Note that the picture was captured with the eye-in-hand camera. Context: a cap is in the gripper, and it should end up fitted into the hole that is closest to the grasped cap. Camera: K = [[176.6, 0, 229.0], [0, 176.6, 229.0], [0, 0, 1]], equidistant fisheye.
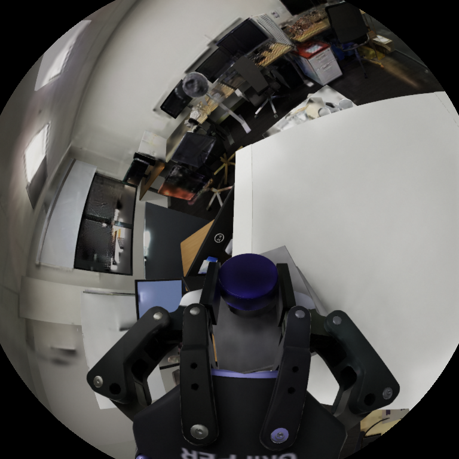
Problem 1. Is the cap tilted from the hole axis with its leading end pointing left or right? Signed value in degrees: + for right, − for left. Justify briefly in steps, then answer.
Leading end at [248, 286]
10 mm back along its center line: [248, 278]
If it were straight, that would be at [245, 279]
The difference has a component of 3.3 px right
At about 1.48 px/mm, that's 3.3 / 1.48 = 2.2 mm
Its rear end leans asin(2.2 / 10) = 13° that way, so its leading end points left
So: -13

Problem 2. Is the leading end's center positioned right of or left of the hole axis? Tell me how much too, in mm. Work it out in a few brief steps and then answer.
Leading end at [248, 286], hole at [251, 292]
Gap along the axis ≈ 8.9 mm
Pushed straight in, it lands at [250, 292]
Its miss has a component of 1.0 px left
Scale that way ≈ 1.32 px/mm
Offset = 1.0 / 1.32 = 0.8 mm
So: Left, 0.8 mm
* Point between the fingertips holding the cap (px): [248, 272]
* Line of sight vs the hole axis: 30°
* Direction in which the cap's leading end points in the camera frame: [0.06, 0.81, 0.59]
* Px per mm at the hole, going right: 1.3
